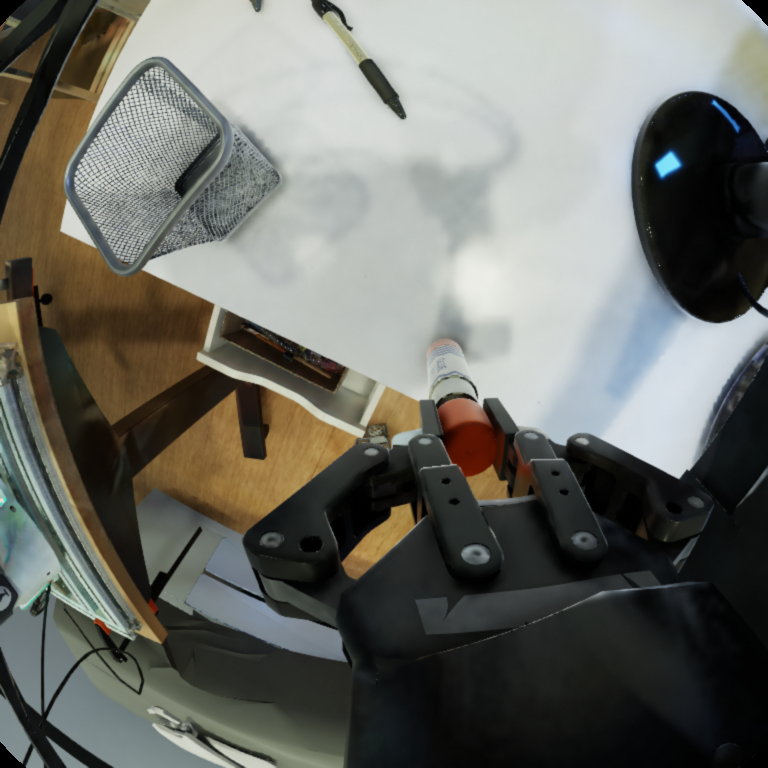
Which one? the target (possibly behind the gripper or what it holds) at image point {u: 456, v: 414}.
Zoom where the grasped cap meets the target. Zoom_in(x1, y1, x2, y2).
zoom_in(400, 370, 500, 470)
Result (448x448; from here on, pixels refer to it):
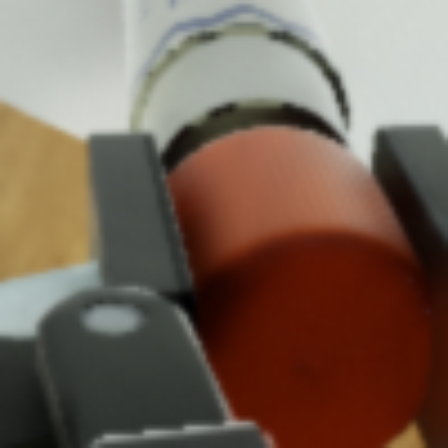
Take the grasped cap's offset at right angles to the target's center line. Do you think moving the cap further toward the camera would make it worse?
No
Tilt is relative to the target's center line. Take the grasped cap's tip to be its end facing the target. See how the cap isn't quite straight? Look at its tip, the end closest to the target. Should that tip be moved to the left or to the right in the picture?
Right
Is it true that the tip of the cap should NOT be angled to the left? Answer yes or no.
yes
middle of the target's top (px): (255, 198)
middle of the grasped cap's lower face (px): (264, 246)
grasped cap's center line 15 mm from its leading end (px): (290, 315)
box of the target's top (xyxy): [147, 98, 362, 293]
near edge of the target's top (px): (235, 100)
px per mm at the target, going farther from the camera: 8.2
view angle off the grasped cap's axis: 29°
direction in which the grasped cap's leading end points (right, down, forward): [0.02, -0.34, 0.94]
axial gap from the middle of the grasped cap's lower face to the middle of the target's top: 8.2 mm
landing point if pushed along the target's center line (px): (257, 211)
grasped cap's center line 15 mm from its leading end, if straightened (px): (278, 318)
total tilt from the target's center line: 4°
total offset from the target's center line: 1.5 mm
